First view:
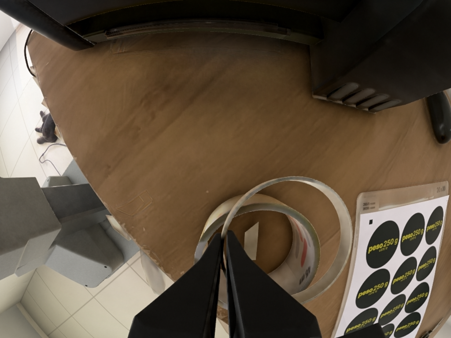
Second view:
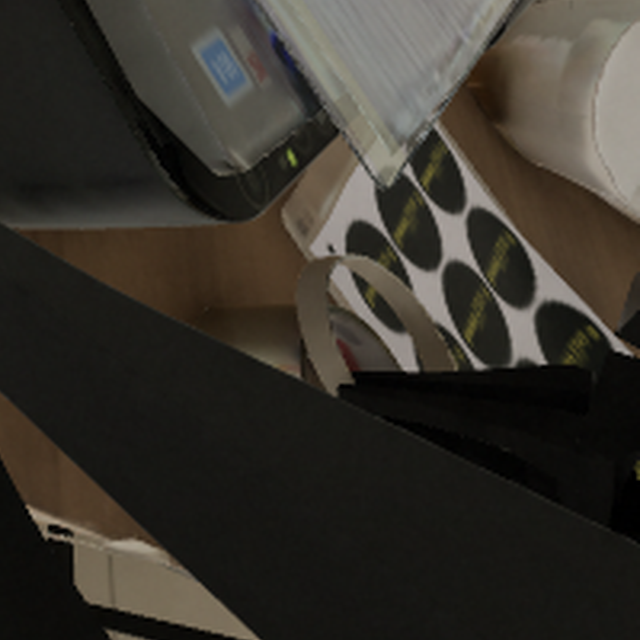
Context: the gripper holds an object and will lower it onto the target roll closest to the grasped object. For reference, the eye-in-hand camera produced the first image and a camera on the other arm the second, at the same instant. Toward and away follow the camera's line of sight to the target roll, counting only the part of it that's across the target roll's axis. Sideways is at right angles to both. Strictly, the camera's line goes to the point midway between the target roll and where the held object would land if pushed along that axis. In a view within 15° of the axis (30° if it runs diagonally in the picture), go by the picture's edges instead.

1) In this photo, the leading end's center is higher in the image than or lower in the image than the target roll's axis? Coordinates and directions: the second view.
Higher
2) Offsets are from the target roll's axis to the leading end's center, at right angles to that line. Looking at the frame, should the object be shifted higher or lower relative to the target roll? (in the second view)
Lower
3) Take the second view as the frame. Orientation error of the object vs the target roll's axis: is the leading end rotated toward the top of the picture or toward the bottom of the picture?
Down
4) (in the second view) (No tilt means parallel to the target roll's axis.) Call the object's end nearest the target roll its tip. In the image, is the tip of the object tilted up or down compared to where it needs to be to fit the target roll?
down
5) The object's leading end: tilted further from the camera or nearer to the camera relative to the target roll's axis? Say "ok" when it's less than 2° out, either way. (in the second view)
Further
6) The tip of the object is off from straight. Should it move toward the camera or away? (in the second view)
toward
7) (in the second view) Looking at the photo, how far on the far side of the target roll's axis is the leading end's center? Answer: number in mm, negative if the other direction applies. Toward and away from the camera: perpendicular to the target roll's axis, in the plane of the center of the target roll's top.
3.6
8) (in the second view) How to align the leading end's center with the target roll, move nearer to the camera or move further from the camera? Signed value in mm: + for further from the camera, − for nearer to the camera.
-3.6
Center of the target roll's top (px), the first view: (260, 266)
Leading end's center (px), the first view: (287, 243)
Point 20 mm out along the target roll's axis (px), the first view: (265, 281)
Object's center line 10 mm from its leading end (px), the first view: (292, 248)
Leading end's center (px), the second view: (365, 353)
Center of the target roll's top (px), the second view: (367, 409)
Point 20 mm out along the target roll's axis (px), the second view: (420, 413)
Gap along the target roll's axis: 5.0 mm
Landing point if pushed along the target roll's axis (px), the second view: (353, 352)
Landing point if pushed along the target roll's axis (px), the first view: (285, 240)
